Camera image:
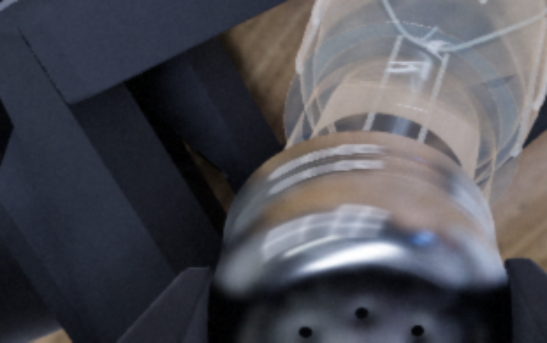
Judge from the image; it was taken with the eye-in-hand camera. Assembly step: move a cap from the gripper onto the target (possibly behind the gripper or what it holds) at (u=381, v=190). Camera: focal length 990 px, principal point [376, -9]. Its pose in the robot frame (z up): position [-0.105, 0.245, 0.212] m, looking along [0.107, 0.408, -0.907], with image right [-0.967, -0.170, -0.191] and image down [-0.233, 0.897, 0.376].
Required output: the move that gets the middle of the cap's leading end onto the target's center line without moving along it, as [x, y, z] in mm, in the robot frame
[0.0, 3.9, 0.0]
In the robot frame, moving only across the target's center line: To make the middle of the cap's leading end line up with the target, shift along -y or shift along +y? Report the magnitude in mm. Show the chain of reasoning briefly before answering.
Move right ≈ 0.4 mm, along [-1.00, 0.10, 0.00]
Move to the far side ≈ 3.9 mm, along [0.10, 1.00, 0.00]
y: 0.4 × 0.1 + 3.9 × 1.0 = 3.9 mm
So: 3.9 mm +y
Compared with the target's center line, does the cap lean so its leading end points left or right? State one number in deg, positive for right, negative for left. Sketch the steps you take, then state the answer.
Leading end at [359, 246]
10 mm back along its center line: [360, 302]
If it were straight, that would be at [341, 300]
The difference has a component of 19.0 px right
At about 8.82 px/mm, that's 19.0 / 8.82 = 2.2 mm
Its tail end leans asin(2.2 / 10) = 13° that way, so its leading end points left
So: -13
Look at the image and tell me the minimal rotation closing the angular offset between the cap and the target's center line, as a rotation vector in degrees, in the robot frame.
[-1, 13, 0]
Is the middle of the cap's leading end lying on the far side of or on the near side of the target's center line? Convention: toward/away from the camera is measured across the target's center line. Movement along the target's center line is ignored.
Near side
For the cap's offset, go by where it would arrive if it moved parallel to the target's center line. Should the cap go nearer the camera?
No
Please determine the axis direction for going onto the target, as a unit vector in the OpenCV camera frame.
[0.19, -0.38, 0.91]
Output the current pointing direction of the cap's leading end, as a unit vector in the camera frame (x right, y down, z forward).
[-0.03, -0.40, 0.92]
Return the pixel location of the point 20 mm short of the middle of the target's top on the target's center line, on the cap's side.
[351, 281]
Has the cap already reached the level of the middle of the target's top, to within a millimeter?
No
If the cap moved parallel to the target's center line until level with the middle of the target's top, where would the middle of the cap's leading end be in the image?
[386, 167]
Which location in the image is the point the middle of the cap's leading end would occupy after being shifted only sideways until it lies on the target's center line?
[354, 271]
